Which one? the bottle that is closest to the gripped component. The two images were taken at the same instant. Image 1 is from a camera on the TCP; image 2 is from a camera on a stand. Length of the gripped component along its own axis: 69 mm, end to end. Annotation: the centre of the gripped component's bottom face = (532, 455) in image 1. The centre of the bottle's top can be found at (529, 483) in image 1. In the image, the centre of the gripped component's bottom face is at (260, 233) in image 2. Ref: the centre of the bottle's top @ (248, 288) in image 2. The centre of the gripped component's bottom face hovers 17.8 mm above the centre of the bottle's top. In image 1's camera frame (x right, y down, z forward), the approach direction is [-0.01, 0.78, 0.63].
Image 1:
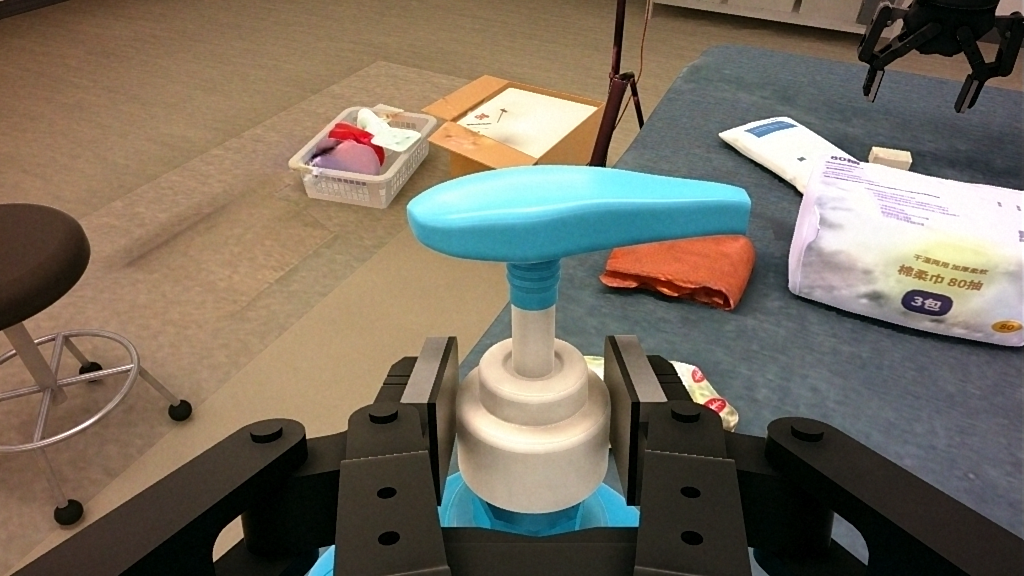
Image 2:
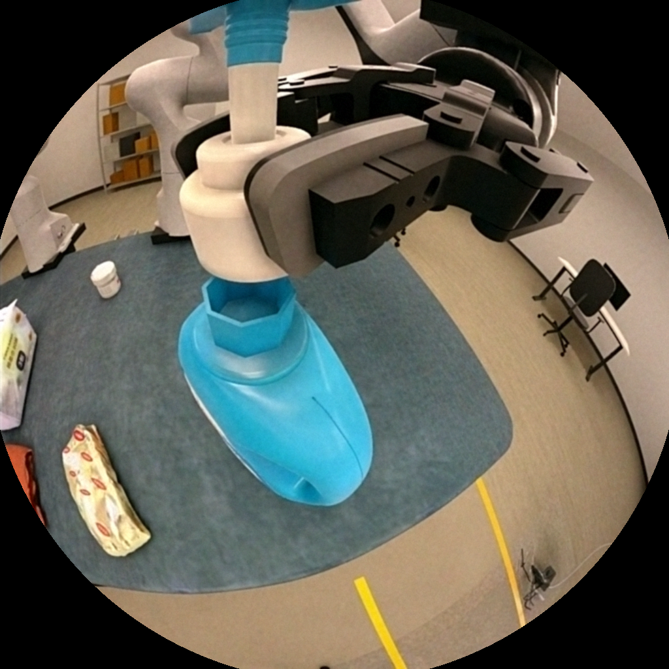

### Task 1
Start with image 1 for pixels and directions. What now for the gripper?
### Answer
Tilt the gripped component's rear end 10° towards the camera, pivoting on its leading end. Shift the gripped component 4.3 mm away from the camera. Then guide it straight on.
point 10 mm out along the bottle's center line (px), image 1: (530, 460)
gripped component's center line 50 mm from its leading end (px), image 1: (533, 268)
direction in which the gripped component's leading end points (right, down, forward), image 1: [0.01, 0.87, 0.48]
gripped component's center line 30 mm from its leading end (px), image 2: (253, 122)
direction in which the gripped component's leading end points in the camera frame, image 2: [-0.13, 0.49, 0.86]
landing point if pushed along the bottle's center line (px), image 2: (259, 283)
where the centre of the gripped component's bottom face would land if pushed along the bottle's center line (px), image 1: (530, 498)

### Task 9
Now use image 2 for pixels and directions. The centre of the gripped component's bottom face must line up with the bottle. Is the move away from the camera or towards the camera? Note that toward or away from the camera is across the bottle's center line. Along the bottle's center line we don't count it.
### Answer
towards
